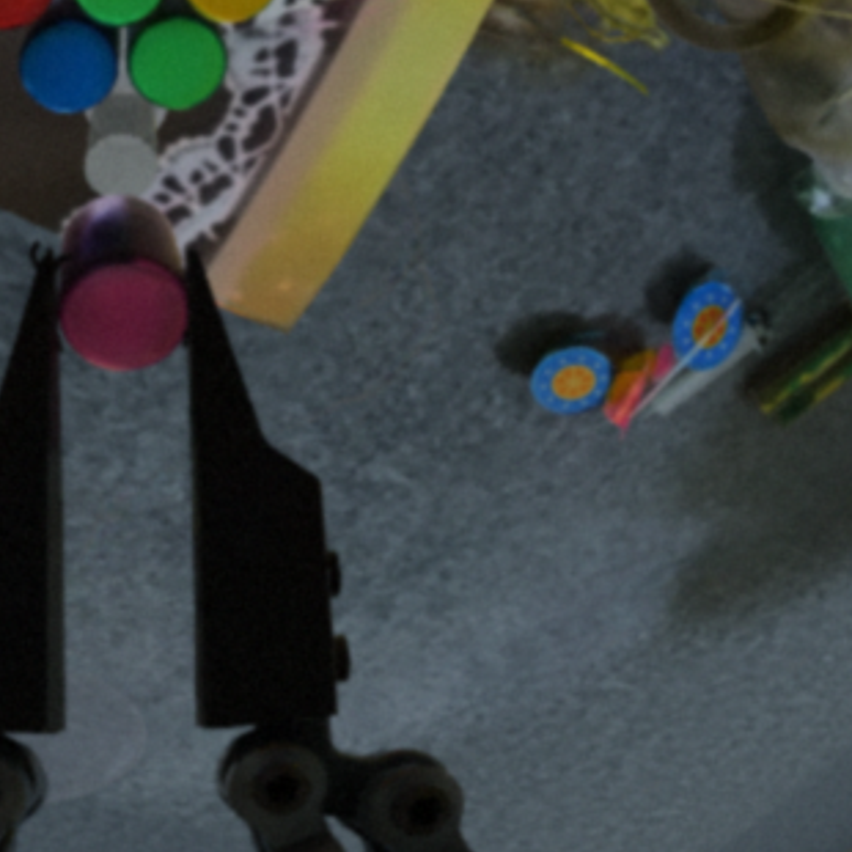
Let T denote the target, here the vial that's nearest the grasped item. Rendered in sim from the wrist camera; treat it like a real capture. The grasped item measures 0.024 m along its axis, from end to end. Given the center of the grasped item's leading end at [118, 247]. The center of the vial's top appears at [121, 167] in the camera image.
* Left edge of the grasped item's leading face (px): [61, 246]
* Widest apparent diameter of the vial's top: 74 px
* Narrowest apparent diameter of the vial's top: 65 px
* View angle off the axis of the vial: 24.1°
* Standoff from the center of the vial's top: 25.4 mm
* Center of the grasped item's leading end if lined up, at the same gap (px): [118, 237]
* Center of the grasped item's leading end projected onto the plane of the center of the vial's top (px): [121, 176]
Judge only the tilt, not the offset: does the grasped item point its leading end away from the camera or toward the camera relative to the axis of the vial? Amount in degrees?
6.4° away
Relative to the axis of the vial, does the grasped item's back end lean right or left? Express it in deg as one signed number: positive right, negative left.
2.7
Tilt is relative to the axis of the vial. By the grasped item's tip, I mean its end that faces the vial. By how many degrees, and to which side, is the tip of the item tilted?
2.7° to the left
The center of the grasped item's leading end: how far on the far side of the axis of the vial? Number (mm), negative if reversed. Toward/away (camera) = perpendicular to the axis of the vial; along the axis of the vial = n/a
1.7
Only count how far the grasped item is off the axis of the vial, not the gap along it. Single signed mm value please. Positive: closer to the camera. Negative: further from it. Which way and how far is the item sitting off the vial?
-1.7
